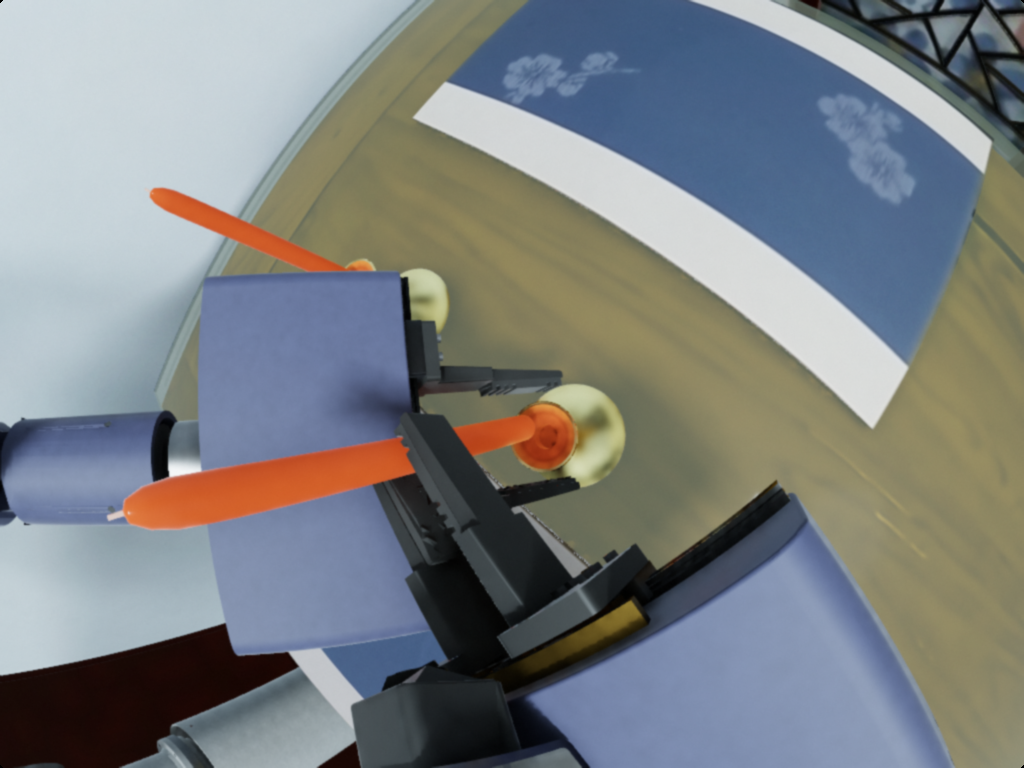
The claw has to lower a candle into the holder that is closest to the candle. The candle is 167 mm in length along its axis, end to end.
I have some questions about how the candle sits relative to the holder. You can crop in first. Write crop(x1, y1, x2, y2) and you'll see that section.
crop(480, 360, 620, 500)
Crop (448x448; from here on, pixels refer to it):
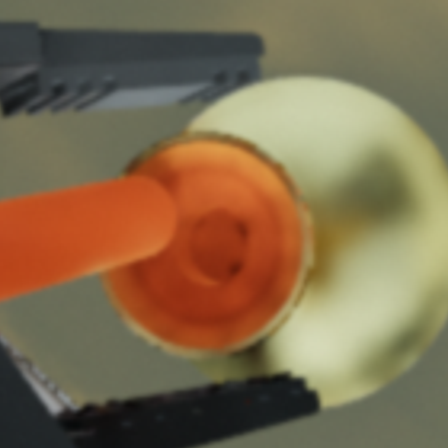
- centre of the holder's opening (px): [200, 245]
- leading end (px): [141, 215]
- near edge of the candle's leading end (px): [179, 216]
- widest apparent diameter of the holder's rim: 200 px
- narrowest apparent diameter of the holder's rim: 190 px
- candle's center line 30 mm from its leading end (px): [38, 240]
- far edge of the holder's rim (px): [106, 243]
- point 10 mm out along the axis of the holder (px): [181, 245]
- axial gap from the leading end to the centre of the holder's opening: 18 mm
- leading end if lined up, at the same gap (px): [163, 246]
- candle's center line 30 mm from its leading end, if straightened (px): [61, 211]
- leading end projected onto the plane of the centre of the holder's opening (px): [180, 217]
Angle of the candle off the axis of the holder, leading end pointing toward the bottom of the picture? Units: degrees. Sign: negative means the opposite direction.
-6.9
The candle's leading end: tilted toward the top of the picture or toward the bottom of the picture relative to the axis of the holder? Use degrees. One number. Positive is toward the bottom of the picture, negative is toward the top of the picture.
-6.9
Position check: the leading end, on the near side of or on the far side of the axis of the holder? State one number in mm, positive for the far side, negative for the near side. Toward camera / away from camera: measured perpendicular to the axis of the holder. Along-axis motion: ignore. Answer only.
3
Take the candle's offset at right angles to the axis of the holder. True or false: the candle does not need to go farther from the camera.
True
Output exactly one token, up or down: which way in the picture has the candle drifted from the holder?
up
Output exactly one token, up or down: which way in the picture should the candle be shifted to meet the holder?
down
